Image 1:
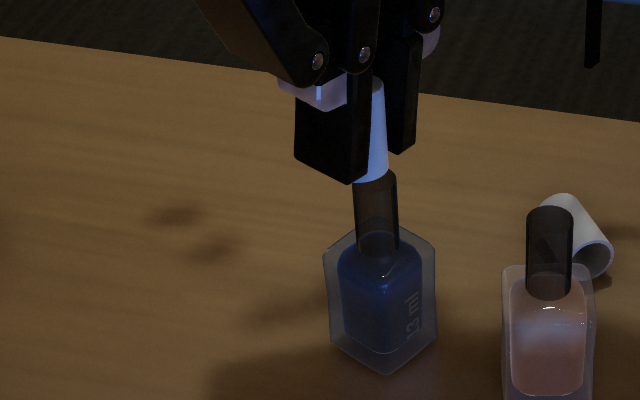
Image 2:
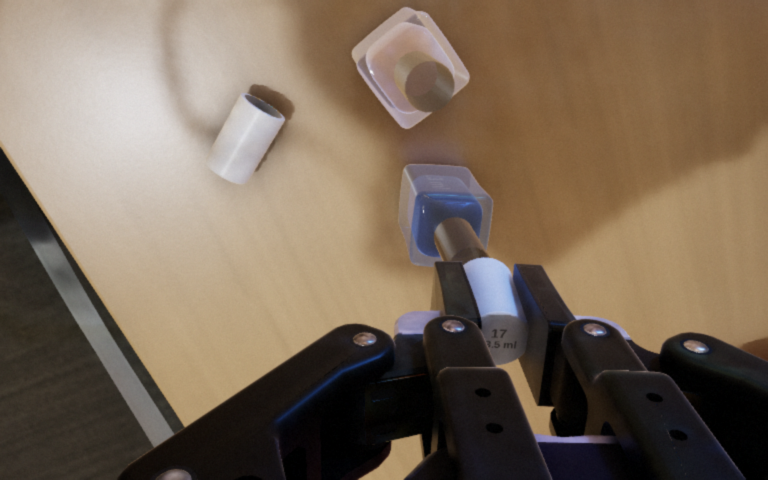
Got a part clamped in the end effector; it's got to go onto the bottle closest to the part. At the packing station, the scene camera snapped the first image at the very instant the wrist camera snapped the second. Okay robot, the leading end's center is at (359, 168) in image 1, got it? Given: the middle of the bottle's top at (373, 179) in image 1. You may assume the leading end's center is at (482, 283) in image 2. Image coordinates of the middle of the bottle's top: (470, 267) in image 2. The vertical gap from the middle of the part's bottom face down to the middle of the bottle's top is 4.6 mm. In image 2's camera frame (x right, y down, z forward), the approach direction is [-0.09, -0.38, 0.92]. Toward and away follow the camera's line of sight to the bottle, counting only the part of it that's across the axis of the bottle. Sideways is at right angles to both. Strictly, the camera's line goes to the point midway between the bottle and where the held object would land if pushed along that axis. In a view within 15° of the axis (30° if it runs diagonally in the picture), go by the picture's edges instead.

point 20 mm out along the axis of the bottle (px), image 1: (370, 124)
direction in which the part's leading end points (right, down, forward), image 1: [0.07, 0.85, 0.52]
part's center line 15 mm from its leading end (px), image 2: (490, 312)
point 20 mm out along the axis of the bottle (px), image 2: (487, 300)
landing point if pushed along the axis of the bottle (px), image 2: (478, 276)
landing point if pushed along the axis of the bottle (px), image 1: (360, 180)

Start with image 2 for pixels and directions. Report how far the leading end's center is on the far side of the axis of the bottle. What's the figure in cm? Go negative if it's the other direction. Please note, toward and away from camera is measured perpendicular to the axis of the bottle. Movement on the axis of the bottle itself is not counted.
0.39

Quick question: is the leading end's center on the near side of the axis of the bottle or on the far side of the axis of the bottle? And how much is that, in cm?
0.39 cm to the far side

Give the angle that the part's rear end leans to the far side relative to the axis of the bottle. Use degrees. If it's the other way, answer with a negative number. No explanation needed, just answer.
1

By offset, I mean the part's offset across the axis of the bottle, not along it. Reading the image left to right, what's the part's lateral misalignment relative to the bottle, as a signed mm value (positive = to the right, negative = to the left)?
+1.1 mm

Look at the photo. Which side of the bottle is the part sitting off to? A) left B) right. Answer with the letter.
B

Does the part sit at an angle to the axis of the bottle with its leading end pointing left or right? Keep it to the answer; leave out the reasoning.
right

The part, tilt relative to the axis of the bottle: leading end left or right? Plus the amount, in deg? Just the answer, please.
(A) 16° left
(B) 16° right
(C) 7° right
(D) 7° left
C

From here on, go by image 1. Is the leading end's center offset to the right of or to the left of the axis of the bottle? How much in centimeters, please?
0.40 cm left

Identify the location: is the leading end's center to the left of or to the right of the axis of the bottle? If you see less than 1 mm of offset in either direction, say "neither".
left
